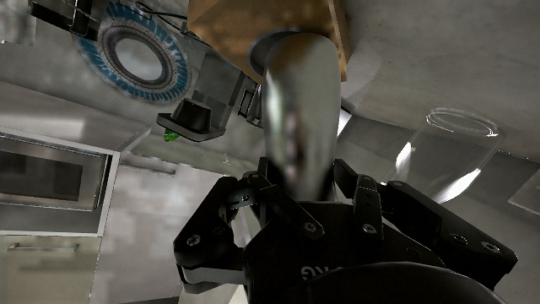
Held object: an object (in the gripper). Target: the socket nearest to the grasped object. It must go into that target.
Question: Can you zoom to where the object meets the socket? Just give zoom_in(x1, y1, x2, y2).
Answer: zoom_in(160, 0, 460, 300)
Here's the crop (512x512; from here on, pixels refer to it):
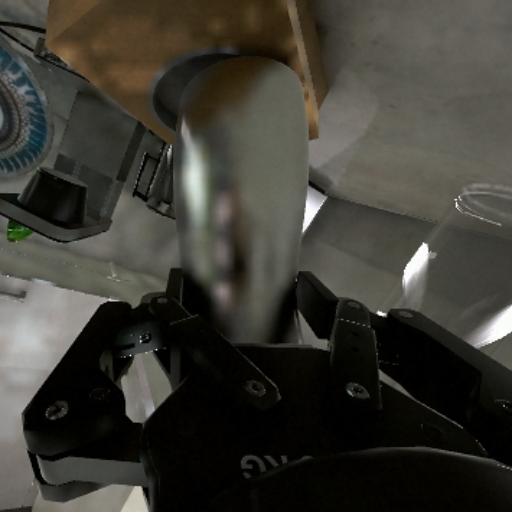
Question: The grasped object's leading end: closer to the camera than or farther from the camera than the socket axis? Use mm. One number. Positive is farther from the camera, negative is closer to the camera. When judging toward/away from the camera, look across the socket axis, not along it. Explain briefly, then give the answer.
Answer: Leading end at [239, 102], socket at [214, 106]
Gap along the axis ≈ 4.4 mm
Pushed straight in, it lands at [239, 96]
Its miss has a component of 7.4 px closer to the camera
Scale that way ≈ 0.98 px/mm
Offset = 7.4 / 0.98 = 7.6 mm
Answer: -7.6
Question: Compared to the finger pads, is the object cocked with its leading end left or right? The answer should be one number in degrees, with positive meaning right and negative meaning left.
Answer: 1
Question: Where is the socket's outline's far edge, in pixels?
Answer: [216, 139]
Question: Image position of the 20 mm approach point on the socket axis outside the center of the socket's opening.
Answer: [213, 132]
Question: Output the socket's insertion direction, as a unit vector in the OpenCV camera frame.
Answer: [0.02, -0.99, 0.11]
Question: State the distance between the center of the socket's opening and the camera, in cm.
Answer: 22.2 cm
